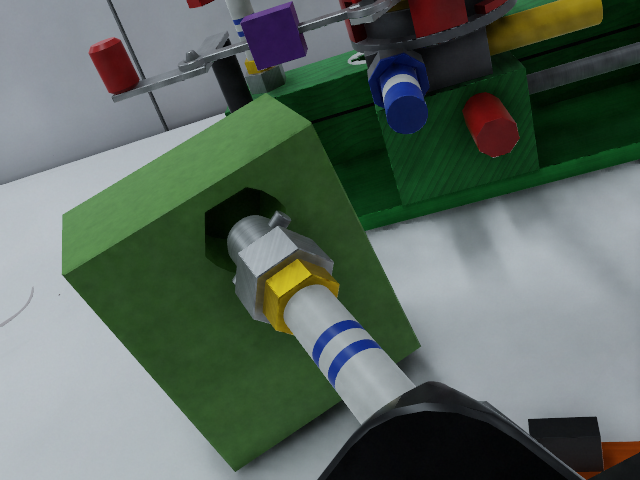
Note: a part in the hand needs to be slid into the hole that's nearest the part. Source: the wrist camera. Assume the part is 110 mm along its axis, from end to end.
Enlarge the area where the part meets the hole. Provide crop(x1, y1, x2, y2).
crop(130, 140, 450, 460)
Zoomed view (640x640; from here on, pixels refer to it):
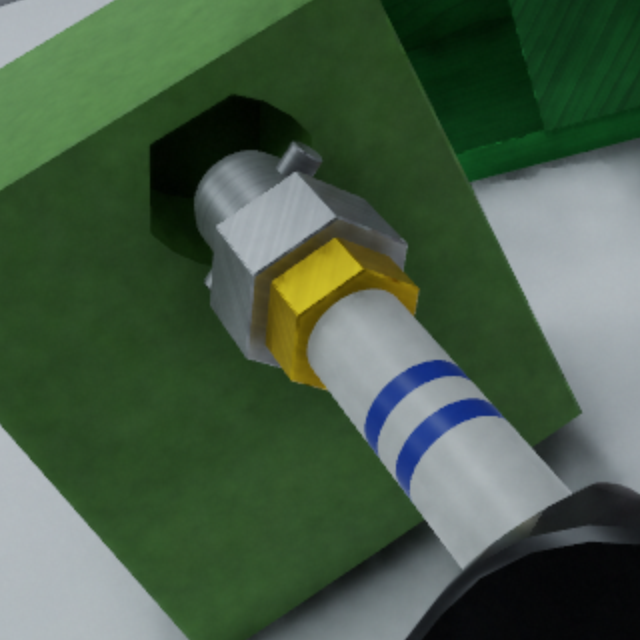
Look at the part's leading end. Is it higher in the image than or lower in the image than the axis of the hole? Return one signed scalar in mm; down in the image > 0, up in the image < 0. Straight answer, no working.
0.1
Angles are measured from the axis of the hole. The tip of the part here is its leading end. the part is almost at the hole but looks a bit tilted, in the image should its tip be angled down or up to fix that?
its tip should be angled down.
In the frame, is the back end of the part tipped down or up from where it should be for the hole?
down
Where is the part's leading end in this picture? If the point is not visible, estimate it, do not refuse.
(239, 193)
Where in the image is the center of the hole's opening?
(231, 184)
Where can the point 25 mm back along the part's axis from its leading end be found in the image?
(317, 288)
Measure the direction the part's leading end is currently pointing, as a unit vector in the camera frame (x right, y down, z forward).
[-0.49, -0.50, 0.72]
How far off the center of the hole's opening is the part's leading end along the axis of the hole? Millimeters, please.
3.2 mm
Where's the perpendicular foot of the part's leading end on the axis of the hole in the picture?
(237, 192)
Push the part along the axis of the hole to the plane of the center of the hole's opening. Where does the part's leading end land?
(234, 184)
